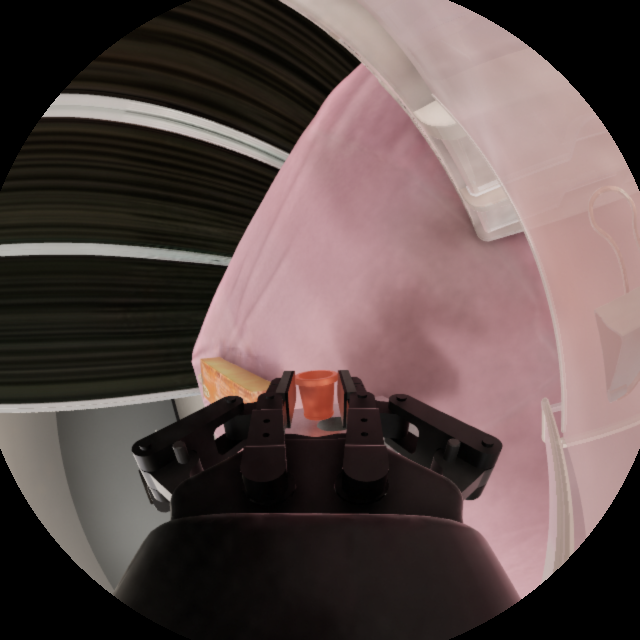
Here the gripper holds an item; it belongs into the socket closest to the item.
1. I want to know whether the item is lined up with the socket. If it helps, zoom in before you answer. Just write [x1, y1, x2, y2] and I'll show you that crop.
[270, 340, 380, 450]
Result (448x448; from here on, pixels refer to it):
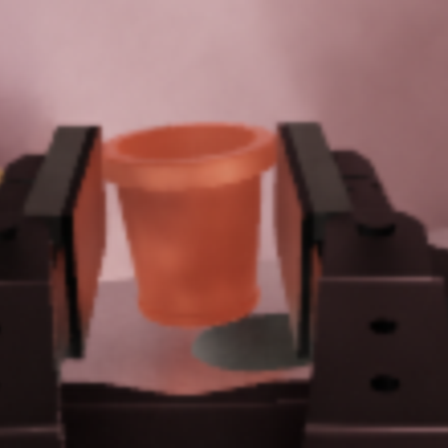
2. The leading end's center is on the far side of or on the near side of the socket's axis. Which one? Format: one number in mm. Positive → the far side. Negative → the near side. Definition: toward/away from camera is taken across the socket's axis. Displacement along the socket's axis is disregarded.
4
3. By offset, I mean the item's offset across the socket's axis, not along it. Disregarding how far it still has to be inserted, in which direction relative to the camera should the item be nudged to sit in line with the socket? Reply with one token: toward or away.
toward
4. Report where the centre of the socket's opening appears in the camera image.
(270, 340)
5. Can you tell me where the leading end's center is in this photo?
(199, 304)
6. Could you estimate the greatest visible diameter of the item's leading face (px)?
123
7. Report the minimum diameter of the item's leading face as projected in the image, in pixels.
47
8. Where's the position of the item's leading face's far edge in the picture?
(199, 282)
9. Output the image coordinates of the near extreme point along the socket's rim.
(276, 371)
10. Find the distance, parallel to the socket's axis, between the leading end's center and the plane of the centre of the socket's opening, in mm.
6 mm
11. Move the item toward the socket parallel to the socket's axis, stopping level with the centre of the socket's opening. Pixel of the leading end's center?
(202, 337)
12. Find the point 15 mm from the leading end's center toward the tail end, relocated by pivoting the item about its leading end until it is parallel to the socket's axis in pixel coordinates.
(191, 222)
